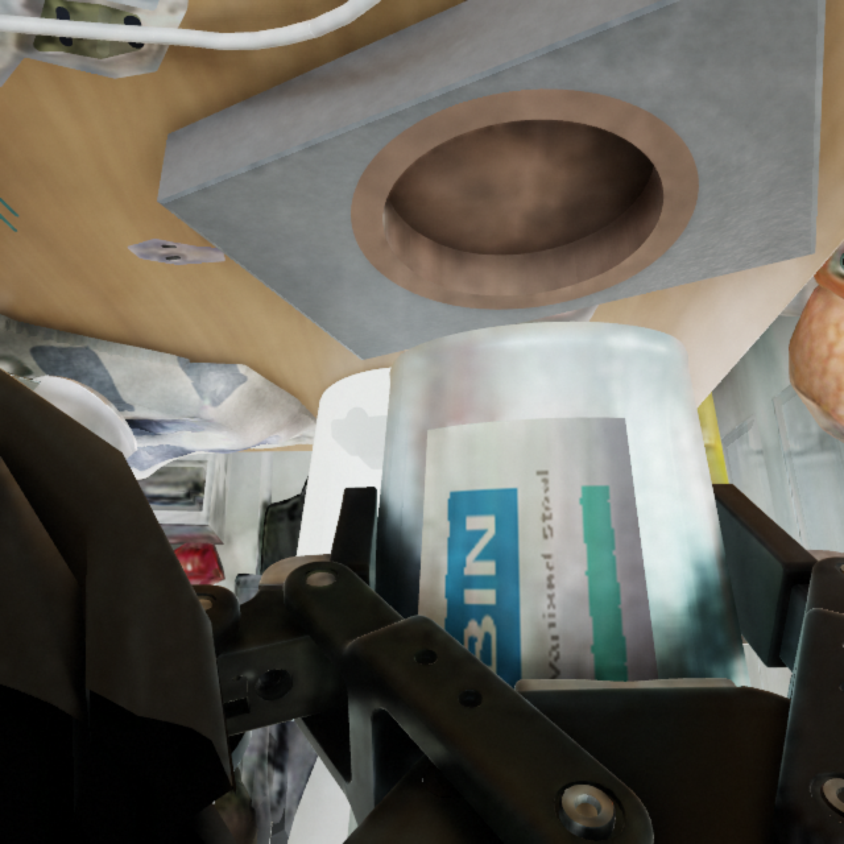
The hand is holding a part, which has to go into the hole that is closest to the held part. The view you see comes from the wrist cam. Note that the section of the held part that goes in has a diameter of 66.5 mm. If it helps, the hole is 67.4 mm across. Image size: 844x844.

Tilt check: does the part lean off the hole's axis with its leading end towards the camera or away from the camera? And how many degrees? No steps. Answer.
Towards, 11°

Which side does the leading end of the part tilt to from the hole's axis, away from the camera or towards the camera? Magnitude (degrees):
Towards, 11°

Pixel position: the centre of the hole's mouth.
(520, 223)

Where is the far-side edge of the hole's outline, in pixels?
(525, 295)

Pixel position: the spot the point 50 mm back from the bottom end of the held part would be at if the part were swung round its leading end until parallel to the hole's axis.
(550, 592)

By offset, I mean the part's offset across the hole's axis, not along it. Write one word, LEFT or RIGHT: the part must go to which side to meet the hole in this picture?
LEFT

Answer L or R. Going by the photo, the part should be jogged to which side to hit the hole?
L

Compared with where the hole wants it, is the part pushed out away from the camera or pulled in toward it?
Pulled in

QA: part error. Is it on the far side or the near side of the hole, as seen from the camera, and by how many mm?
Near side, 1.0 mm

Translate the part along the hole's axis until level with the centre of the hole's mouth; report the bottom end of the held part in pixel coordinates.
(524, 220)

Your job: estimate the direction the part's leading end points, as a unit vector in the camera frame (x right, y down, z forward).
[-0.02, -0.98, 0.18]

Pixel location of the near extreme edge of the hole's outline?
(512, 120)

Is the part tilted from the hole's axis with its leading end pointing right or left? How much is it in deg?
Right, 1°

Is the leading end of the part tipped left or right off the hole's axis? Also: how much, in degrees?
Right, 1°
